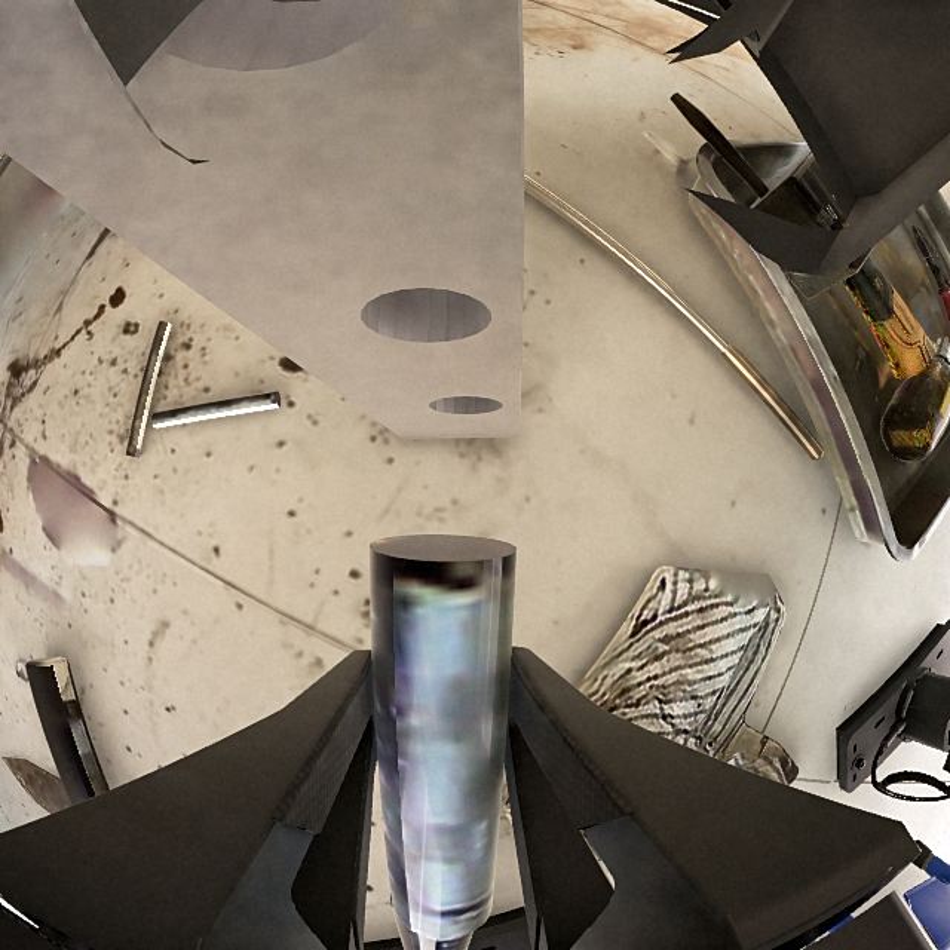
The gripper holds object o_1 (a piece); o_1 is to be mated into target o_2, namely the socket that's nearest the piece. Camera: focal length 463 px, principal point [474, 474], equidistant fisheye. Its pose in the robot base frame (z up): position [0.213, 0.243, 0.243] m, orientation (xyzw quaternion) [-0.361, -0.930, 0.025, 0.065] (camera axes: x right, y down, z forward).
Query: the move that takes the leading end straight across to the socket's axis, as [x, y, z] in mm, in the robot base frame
[2.8, -2.6, -6.0]
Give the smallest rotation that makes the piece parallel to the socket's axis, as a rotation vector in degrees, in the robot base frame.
[5, -5, 1]
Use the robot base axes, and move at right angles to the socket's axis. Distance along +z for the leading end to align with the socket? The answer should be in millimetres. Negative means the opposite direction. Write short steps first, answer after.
Move right ≈ -3.9 mm, along [-0.74, 0.68, 0.01]
Move to the far side ≈ 6.0 mm, along [-0.01, 0.01, -1.00]
z: -3.9 × 0.01 + 6.0 × -1.0 = -6.0 mm
So: -6.0
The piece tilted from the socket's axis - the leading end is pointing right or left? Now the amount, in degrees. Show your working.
Leading end at [443, 545]
50 mm back along its center line: [440, 770]
If it were straight, that would be at [446, 786]
The difference has a component of 4.7 px left
At about 4.83 px/mm, that's 4.7 / 4.83 = 1.0 mm
Its back end leans asin(1.0 / 50) = 1° that way, so its leading end points right
So: right, 1°
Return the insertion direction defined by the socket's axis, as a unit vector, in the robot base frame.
[-0.68, -0.74, 0.00]
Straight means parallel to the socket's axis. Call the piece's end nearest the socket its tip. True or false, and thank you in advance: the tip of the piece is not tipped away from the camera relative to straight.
True
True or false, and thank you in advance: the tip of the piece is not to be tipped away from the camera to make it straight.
False
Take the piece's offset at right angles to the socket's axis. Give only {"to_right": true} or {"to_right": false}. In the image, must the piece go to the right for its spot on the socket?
{"to_right": false}
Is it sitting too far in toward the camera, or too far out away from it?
Too far in toward the camera
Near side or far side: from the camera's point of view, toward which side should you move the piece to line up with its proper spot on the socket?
Far side
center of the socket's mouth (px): [426, 318]
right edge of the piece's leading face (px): [516, 546]
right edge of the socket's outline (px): [491, 320]
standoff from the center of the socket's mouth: 46.4 mm
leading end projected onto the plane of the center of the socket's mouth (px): [445, 306]
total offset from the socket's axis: 7.1 mm
